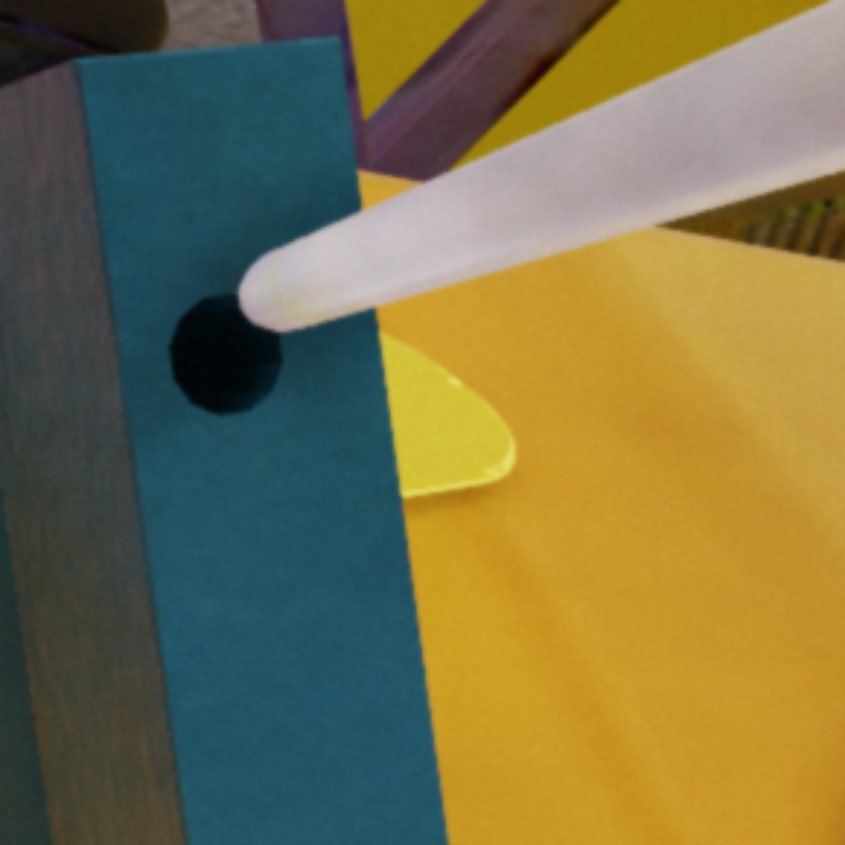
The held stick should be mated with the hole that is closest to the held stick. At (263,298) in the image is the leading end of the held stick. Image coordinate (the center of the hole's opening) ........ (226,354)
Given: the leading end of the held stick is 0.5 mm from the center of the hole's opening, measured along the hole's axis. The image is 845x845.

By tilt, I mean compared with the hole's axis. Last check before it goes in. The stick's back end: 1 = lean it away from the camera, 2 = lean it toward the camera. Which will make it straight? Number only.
1
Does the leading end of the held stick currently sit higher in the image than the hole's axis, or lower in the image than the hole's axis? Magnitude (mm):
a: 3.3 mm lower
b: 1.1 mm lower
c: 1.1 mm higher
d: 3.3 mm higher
d
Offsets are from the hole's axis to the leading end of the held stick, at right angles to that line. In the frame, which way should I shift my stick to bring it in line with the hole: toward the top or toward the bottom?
bottom
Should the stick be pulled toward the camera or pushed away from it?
pulled
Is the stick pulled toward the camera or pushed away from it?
pushed
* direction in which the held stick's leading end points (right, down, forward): [-0.42, 0.10, 0.90]
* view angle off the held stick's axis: 22 degrees
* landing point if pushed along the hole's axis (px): (260,299)
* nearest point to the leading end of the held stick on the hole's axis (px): (229,354)
